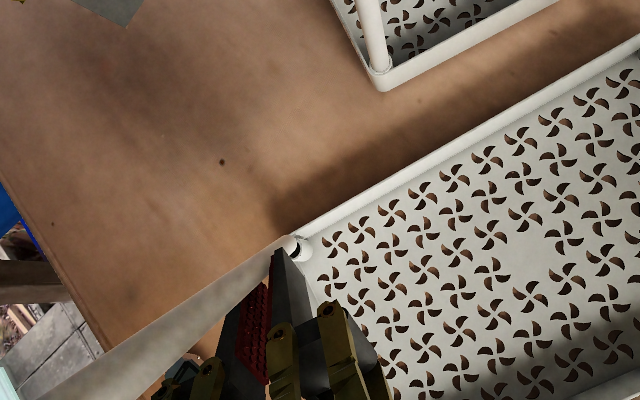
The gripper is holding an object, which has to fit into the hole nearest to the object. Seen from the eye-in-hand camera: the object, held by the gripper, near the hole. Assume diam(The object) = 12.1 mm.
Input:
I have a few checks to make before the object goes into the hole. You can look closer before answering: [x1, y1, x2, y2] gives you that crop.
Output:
[230, 190, 330, 290]
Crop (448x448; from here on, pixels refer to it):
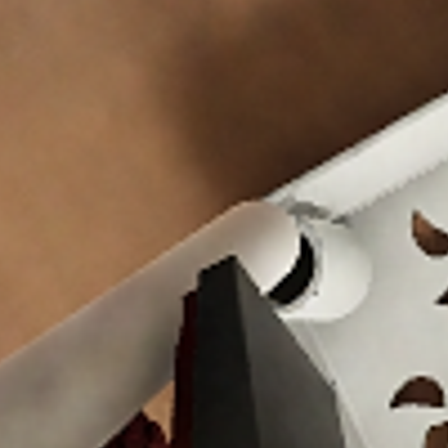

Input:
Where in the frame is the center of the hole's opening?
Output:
[274, 264]

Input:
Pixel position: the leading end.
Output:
[258, 241]

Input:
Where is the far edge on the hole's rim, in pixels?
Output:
[236, 258]

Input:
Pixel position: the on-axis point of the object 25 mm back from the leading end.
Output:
[217, 273]

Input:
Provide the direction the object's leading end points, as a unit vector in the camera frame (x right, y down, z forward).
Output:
[0.13, -0.06, 0.99]

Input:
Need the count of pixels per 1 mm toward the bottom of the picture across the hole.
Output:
6.7

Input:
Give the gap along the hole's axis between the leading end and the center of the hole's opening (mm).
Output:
14

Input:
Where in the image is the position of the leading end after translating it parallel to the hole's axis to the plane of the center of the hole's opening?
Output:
[289, 246]

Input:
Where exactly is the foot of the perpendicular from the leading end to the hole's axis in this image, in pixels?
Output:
[243, 260]

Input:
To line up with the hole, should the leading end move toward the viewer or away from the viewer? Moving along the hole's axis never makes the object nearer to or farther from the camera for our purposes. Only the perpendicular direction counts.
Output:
Away

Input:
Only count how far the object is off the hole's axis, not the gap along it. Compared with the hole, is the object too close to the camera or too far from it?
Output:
Too close

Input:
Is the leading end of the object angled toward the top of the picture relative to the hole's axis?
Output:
Yes

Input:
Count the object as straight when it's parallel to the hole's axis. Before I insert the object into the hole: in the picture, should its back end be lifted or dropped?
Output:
Lifted

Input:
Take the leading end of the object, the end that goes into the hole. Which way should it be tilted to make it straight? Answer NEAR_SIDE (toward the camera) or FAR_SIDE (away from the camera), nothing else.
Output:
NEAR_SIDE

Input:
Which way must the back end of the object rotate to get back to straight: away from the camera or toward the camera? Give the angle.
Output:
Away from the camera, 9°

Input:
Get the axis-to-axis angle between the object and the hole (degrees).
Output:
15
